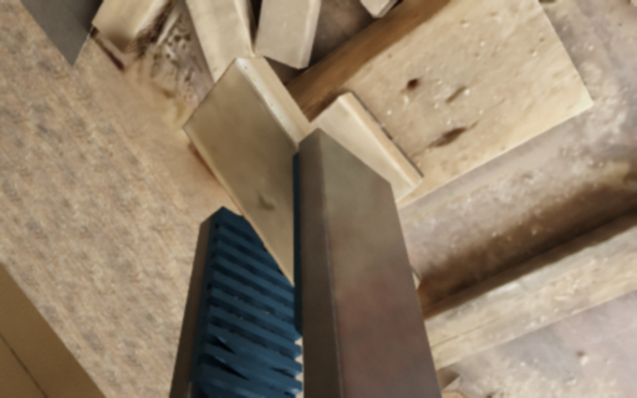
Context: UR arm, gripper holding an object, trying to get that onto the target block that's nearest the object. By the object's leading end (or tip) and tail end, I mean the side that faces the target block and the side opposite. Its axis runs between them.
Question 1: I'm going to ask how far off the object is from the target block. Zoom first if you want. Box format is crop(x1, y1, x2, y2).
crop(160, 8, 550, 398)
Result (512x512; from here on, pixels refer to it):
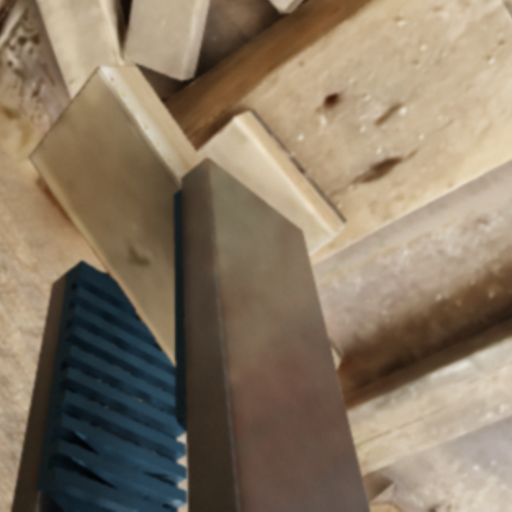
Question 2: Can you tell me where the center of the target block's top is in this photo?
(255, 200)
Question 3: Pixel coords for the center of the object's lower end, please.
(177, 219)
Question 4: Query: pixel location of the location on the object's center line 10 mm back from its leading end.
(150, 231)
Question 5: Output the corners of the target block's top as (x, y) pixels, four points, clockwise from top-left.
(177, 167), (235, 112), (338, 236), (274, 283)
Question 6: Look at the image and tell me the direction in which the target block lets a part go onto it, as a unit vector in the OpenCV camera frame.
[0.39, -0.32, 0.86]
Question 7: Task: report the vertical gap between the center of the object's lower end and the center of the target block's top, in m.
0.0689 m
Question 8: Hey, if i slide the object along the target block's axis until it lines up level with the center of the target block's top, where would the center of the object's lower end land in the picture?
(286, 149)
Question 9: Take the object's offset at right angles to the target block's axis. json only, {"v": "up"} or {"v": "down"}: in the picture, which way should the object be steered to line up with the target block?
{"v": "down"}
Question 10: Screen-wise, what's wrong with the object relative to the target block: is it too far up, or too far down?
It's too far up on the screen.
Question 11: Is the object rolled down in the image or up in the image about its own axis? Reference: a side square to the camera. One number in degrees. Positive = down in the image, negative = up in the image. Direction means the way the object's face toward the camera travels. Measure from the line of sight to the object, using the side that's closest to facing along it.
-13
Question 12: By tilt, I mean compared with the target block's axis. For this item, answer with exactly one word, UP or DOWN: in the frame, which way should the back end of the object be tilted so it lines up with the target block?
DOWN
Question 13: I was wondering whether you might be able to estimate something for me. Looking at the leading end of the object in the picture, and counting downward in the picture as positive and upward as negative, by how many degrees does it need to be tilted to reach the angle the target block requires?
-5°
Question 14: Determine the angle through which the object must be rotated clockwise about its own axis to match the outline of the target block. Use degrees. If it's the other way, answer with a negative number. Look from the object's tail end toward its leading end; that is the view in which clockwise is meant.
-3
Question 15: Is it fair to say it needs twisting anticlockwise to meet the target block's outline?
Yes
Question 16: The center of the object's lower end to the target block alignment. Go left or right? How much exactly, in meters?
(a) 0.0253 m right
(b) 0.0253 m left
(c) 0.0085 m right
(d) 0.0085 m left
d
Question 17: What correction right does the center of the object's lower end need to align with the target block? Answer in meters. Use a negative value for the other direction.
-0.0085
